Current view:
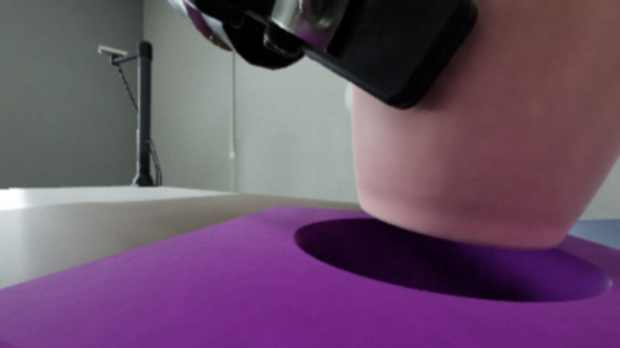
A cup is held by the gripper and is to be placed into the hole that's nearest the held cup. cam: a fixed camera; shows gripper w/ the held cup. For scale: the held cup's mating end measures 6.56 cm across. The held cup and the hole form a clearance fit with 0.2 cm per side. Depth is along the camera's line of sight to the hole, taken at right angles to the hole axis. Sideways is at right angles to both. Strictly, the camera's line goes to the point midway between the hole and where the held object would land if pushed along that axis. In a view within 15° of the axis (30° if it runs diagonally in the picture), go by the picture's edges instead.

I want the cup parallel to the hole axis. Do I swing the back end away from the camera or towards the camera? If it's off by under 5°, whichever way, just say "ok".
ok
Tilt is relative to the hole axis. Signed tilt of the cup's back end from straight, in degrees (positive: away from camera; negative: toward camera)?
-3°
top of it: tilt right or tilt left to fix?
left
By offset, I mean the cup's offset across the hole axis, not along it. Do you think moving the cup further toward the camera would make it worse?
No
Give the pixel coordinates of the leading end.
[441, 219]
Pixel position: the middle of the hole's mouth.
[414, 239]
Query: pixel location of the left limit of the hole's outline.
[305, 225]
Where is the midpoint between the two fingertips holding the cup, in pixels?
[508, 112]
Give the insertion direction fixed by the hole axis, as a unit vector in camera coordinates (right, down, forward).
[-0.02, 1.00, 0.04]
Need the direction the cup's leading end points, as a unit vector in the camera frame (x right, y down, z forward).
[-0.09, 0.99, 0.14]
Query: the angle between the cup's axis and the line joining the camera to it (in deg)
79°
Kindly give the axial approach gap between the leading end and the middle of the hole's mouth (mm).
4.3 mm
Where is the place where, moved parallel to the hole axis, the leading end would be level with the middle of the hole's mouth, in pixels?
[441, 231]
